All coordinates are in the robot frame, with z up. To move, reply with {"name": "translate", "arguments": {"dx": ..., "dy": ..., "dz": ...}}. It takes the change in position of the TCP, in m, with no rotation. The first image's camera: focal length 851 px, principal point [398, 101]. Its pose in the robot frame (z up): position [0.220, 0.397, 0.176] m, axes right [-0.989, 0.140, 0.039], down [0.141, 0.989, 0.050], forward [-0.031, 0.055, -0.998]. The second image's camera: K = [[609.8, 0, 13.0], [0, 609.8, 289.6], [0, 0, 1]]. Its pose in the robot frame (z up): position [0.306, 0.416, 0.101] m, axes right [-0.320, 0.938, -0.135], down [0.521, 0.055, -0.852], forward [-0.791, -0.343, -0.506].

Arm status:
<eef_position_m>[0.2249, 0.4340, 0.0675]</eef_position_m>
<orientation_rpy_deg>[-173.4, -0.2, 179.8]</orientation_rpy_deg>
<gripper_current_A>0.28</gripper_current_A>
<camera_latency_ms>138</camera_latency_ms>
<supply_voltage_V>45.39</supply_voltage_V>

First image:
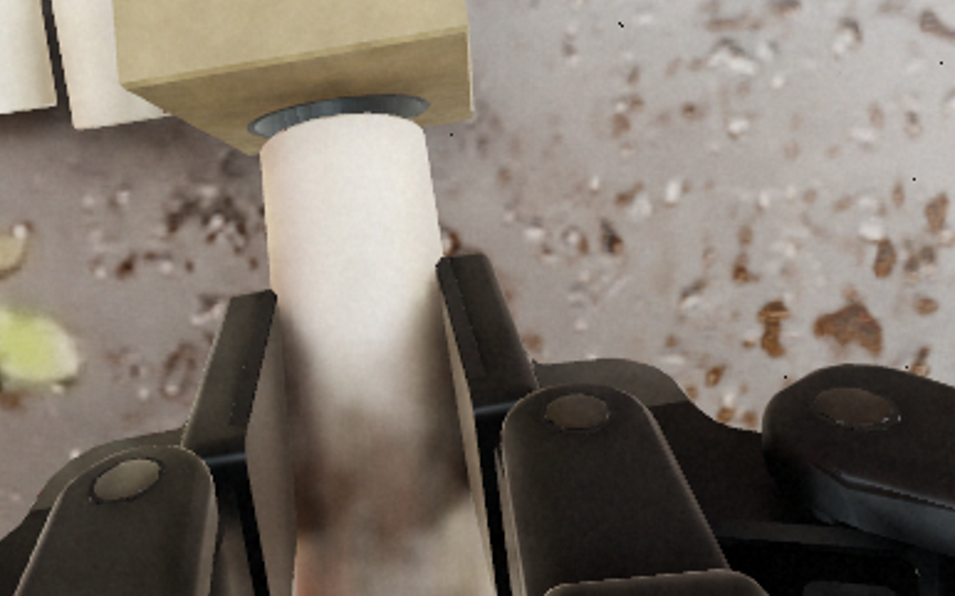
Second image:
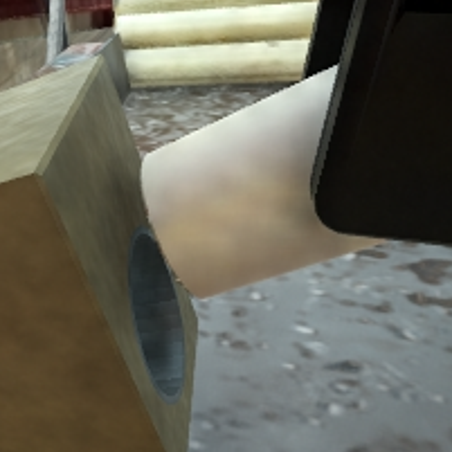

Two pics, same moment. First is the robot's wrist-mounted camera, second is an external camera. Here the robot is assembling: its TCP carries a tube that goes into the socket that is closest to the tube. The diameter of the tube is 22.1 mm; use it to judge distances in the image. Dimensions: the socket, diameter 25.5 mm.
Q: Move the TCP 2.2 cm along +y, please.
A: {"name": "translate", "arguments": {"dx": 0.0000, "dy": 0.0220, "dz": 0.0000}}
